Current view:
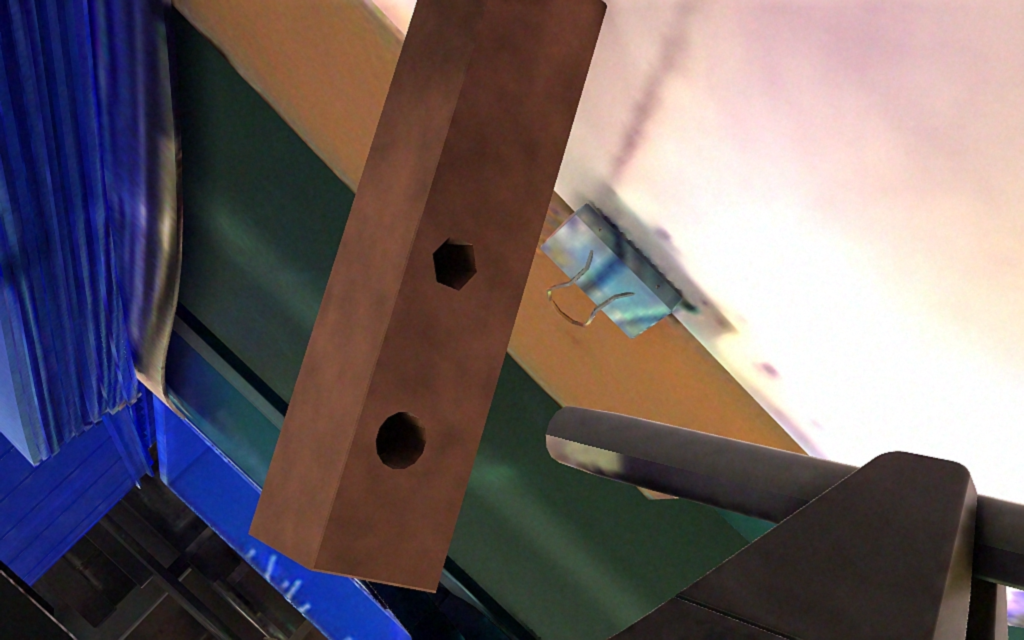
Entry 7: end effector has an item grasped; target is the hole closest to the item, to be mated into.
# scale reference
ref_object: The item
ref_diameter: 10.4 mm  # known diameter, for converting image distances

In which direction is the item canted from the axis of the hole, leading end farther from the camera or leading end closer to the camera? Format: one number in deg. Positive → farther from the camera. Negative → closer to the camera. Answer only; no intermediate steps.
-3.3

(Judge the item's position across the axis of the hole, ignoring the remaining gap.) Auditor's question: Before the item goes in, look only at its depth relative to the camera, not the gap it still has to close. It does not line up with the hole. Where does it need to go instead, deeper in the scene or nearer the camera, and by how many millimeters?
Nearer the camera, 2 mm
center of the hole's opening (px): (401, 440)
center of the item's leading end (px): (562, 433)
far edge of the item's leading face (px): (581, 439)
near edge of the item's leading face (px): (541, 426)
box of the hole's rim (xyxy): [375, 412, 426, 469]
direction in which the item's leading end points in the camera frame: [-0.64, -0.08, 0.76]
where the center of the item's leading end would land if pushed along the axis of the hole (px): (423, 398)
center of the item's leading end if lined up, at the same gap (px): (537, 483)
